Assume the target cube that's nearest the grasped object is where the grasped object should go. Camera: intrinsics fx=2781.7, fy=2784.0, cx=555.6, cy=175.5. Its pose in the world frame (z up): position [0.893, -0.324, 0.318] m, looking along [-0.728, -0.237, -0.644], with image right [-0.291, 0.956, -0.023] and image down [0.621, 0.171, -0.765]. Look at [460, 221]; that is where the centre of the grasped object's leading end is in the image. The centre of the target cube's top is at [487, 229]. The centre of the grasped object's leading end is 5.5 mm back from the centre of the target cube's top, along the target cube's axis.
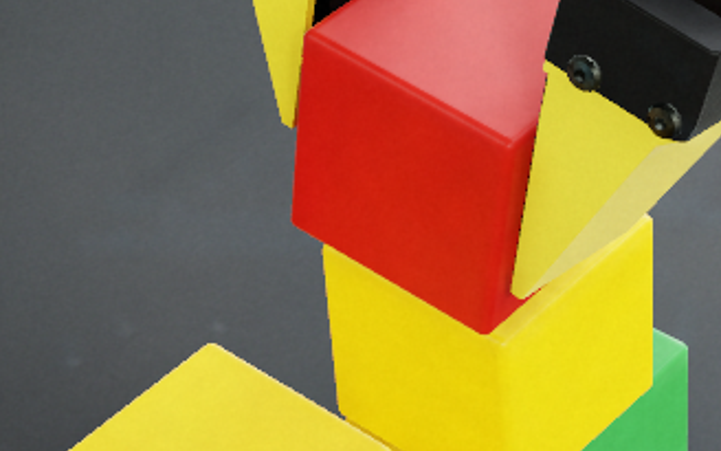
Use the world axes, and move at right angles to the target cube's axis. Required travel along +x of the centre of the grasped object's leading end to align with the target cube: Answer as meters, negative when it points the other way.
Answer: -0.005
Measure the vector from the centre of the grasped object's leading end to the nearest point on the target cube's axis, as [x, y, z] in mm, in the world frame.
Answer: [-5.3, 1.6, 0.0]
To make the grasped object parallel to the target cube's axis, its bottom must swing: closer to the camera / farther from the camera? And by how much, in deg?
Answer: Closer, 1°
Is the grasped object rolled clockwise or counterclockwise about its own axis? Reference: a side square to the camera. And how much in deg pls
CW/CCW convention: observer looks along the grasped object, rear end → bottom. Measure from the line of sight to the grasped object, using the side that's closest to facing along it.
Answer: Clockwise, 32°
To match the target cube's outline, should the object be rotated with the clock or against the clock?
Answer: with
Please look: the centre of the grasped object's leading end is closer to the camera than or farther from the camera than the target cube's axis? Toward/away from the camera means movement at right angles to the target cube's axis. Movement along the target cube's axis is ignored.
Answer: Closer
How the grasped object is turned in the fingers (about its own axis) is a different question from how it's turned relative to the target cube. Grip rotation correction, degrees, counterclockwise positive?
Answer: -2°
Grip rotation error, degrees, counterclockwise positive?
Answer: +2°
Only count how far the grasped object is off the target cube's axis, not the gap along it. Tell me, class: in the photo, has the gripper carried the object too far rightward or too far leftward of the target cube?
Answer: It has carried it too far leftward.
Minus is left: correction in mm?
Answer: 3 mm
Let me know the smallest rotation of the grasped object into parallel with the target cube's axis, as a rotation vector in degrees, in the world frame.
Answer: [8, 2, 0]
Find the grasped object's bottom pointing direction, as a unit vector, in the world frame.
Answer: [0.03, -0.13, -0.99]
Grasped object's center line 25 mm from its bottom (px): [479, 61]
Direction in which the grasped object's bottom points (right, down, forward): [-0.11, 0.76, 0.64]
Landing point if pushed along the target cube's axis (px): [462, 255]
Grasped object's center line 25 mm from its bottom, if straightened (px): [450, 59]
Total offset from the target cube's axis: 0.006 m
